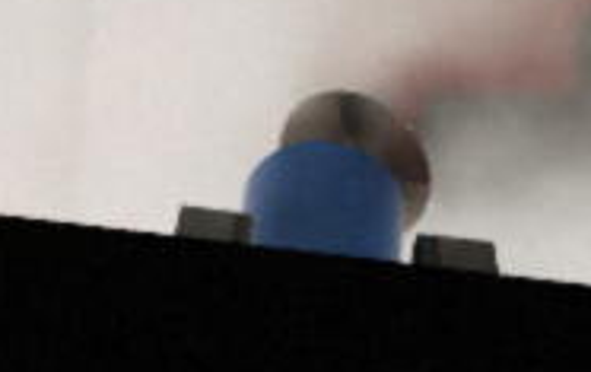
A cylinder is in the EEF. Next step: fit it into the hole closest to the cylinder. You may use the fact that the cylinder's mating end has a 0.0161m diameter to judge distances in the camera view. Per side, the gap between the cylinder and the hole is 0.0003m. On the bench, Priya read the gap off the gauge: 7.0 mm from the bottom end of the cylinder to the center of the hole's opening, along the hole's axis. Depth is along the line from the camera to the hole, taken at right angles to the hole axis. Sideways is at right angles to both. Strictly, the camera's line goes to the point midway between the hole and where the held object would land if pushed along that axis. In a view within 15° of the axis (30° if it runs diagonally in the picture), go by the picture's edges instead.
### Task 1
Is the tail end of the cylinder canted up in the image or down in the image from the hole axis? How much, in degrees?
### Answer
Down, 24 deg
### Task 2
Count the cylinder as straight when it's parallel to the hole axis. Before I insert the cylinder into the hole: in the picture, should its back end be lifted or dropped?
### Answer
Lifted
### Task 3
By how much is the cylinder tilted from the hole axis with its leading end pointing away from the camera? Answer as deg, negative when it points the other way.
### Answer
+6
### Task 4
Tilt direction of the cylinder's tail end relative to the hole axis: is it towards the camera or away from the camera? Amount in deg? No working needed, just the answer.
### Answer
Towards, 6 deg
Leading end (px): [323, 201]
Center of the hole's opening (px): [353, 167]
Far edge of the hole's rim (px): [307, 213]
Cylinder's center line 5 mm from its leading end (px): [320, 234]
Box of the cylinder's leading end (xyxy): [243, 137, 403, 262]
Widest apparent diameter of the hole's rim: 164 px
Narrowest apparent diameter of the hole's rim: 132 px
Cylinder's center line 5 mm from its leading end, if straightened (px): [300, 224]
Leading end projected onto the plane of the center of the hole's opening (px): [354, 171]
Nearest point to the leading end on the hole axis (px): [322, 198]
